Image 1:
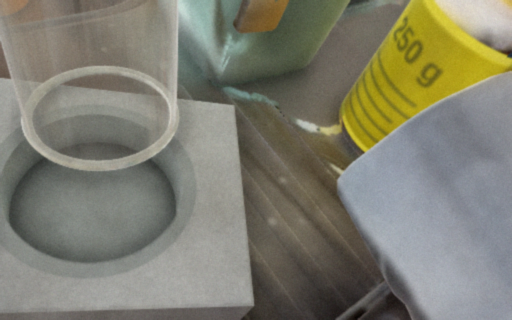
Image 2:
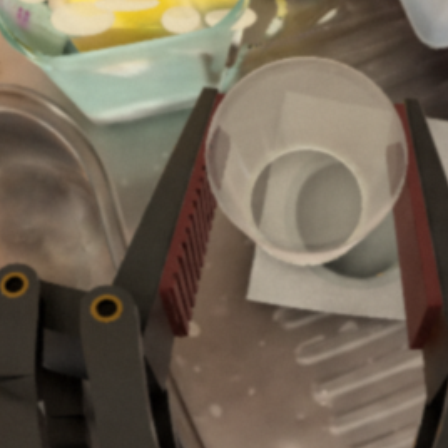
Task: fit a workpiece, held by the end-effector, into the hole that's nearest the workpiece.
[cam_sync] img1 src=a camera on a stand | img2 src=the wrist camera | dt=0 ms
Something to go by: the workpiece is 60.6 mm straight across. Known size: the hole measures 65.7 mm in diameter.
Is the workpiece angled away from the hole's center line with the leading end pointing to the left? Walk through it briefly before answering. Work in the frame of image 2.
Leading end at (306, 202)
50 mm back along its center line: (306, 190)
If it were straight, that would be at (324, 180)
The difference has a component of 17.4 px to the left
At about 2.57 px/mm, that's 17.4 / 2.57 = 6.8 mm
Its tail end leans asin(6.8 / 50) = 8° that way, so its leading end points to the right
So: no

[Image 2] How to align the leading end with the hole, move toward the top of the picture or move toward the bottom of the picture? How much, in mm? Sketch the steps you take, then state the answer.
Leading end at (306, 202), hole at (361, 213)
Gap along the axis ≈ 4.5 mm
Pushed straight in, it lands at (305, 204)
Its miss has a component of 7.8 px toward the top of the picture
Scale that way ≈ 1.96 px/mm
Offset = 7.8 / 1.96 = 4.0 mm
So: down, 4.0 mm

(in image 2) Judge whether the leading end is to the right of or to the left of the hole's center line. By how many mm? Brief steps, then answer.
Leading end at (306, 202), hole at (361, 213)
Gap along the axis ≈ 4.5 mm
Pushed straight in, it lands at (305, 204)
Its miss has a component of 56.6 px to the left
Scale that way ≈ 2.01 px/mm
Offset = 56.6 / 2.01 = 28.2 mm
So: left, 28.2 mm

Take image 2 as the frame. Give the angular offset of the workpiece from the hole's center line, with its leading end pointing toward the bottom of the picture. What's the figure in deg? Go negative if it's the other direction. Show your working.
Leading end at (306, 202)
50 mm back along its center line: (306, 190)
If it were straight, that would be at (324, 180)
The difference has a component of 9.9 px toward the bottom of the picture
At about 2.47 px/mm, that's 9.9 / 2.47 = 4.0 mm
Its tail end leans asin(4.0 / 50) = 5° that way, so its leading end points toward the top of the picture
So: -5

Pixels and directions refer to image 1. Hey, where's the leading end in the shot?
(104, 116)

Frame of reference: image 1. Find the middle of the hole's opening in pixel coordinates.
(97, 180)

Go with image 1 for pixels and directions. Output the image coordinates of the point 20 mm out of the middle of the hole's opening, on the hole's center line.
(96, 151)

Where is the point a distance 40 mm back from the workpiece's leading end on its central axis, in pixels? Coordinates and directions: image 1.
(94, 31)

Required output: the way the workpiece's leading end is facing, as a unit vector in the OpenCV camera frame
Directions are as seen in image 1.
[-0.17, 0.66, 0.73]

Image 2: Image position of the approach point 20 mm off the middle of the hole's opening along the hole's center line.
(372, 206)

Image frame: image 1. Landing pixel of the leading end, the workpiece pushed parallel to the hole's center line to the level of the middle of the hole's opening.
(104, 123)
